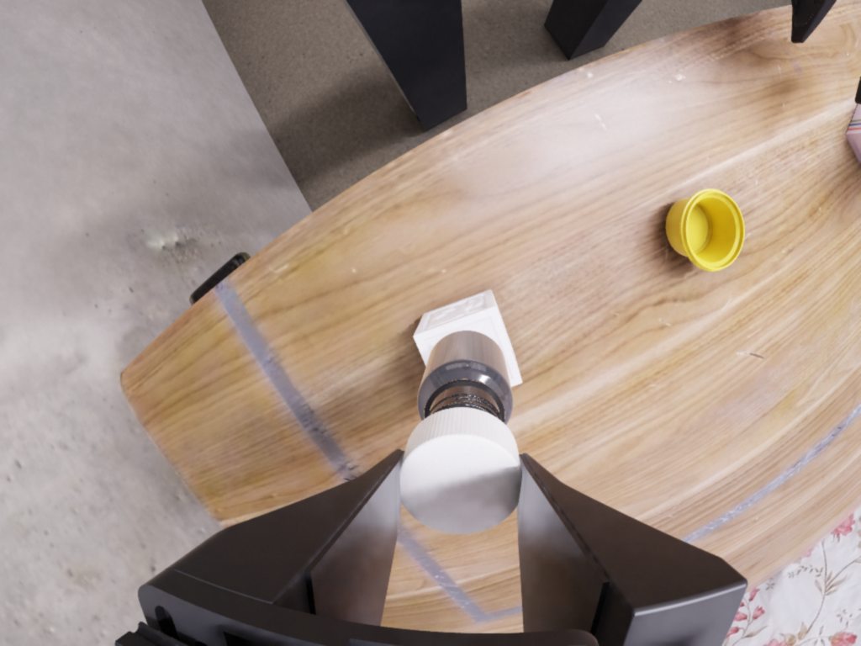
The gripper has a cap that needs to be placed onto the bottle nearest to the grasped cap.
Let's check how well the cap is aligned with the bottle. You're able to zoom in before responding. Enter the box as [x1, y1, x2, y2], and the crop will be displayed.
[370, 350, 620, 600]
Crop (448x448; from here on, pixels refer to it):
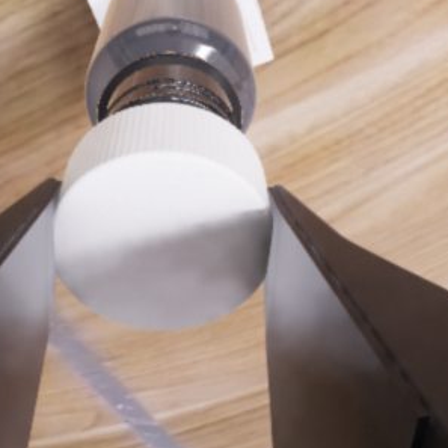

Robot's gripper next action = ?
Tilt the cap's back end 4 deg away from the camera, pivoting on its leading end. Shift the cap 11.7 mm away from the camera. Then slide it straight on.

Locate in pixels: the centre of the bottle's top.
(167,158)

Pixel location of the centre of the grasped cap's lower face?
(164,192)

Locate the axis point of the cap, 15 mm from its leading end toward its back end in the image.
(162,239)

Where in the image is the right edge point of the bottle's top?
(240,161)

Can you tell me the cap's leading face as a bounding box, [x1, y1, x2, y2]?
[64, 102, 264, 270]

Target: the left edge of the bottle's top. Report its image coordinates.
(95,154)

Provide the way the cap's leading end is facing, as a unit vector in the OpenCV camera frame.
[0.10, -0.20, 0.97]

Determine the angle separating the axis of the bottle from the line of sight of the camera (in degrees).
33 deg

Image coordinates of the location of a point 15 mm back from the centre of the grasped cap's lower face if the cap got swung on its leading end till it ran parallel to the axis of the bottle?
(161,244)

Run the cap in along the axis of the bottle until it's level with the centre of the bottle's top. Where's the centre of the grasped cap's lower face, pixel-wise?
(168,115)

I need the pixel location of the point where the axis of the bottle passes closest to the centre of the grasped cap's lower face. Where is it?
(162,240)
